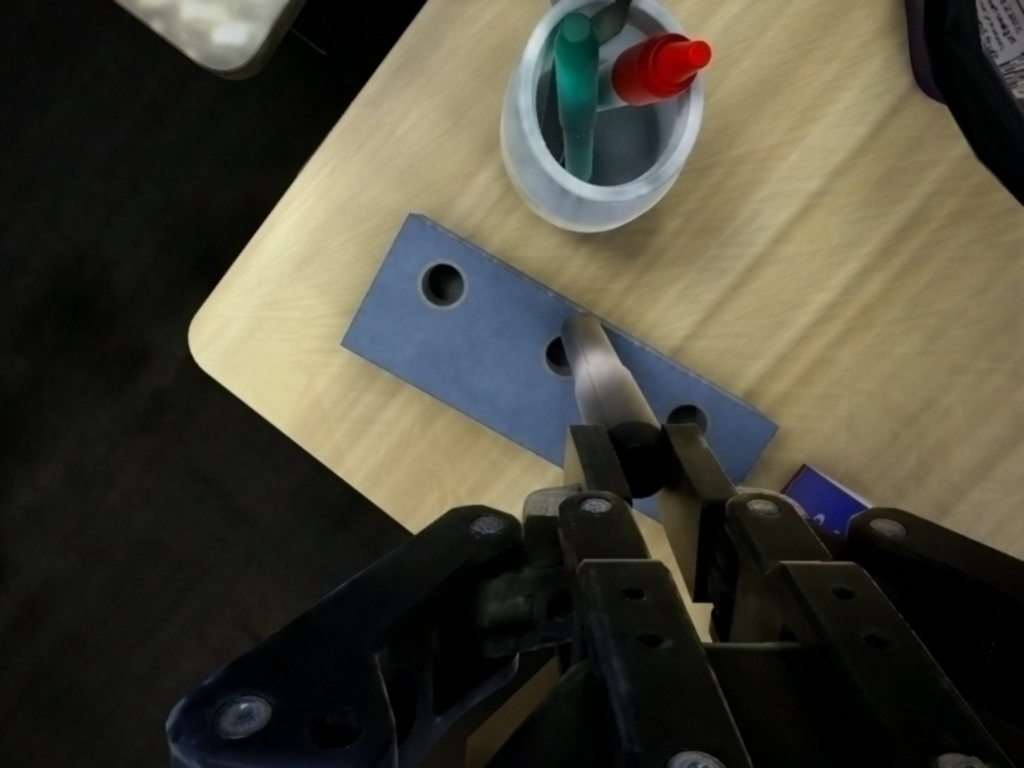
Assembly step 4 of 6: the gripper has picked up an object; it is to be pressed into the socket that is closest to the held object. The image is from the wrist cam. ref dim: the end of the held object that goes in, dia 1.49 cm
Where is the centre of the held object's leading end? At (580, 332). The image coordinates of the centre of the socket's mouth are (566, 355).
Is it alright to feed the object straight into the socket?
Not yet. Swing the object's tail end 2.7° to the left and 6.6° toward the top of the picture, pivoting on its leading end. Shift the object 5 mm to the left and 10 mm toward the bottom of the picture. Then push it straight in.
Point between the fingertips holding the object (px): (631, 456)
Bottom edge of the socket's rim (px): (566, 376)
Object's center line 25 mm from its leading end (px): (588, 351)
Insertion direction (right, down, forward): [0.03, -0.20, 0.98]
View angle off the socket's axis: 9.9°
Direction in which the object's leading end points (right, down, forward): [-0.02, -0.31, 0.95]
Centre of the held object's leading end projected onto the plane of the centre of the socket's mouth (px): (579, 329)
